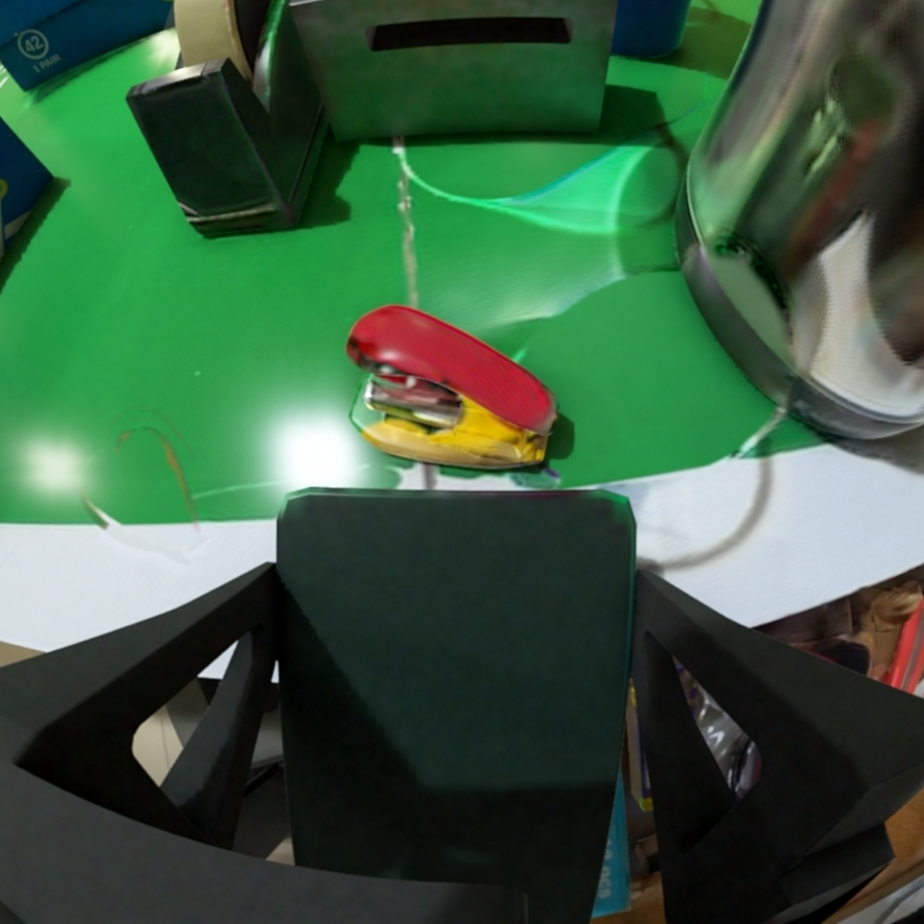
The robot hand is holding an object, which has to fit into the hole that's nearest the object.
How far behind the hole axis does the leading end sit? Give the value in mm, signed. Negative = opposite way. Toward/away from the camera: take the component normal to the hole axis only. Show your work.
Leading end at (455, 489), hole at (469, 31)
Gap along the axis ≈ 177.5 mm
Pushed straight in, it lands at (462, 31)
Its miss has a component of 0.3 px away from the viewer
Scale that way ≈ 1.99 px/mm
Offset = 0.3 / 1.99 = 0.2 mm
So: 0.2
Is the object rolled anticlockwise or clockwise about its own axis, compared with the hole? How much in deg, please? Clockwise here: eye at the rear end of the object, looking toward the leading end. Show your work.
Across its leading end, its midline runs from (295, 485) to (618, 488)
Matched to the hole, that would run from (297, 485) to (621, 488)
So it's rolled about 3° clockwise
So: Clockwise, 3°
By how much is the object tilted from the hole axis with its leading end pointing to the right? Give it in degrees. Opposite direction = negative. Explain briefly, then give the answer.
Leading end at (455, 489)
50 mm back along its center line: (452, 705)
If it were straight, that would be at (448, 717)
The difference has a component of 2.7 px to the right
At about 4.6 px/mm, that's 2.7 / 4.6 = 0.6 mm
Its rear end leans asin(0.6 / 50) = 1° that way, so its leading end points to the left
So: -1
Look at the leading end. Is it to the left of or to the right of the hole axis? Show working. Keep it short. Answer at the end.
Leading end at (455, 489), hole at (469, 31)
Gap along the axis ≈ 177.5 mm
Pushed straight in, it lands at (462, 31)
Its miss has a component of 7.1 px to the left
Scale that way ≈ 2.49 px/mm
Offset = 7.1 / 2.49 = 2.9 mm
So: Left
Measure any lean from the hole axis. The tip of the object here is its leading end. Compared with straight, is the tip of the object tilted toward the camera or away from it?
The tip is tilted 9° toward the camera.
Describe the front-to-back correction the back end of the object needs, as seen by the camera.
Leaning toward the camera
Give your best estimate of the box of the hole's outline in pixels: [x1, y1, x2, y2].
[363, 17, 574, 52]
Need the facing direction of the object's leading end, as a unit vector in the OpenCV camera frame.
[0.01, -0.98, 0.18]
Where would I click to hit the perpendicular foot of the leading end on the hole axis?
(469, 490)
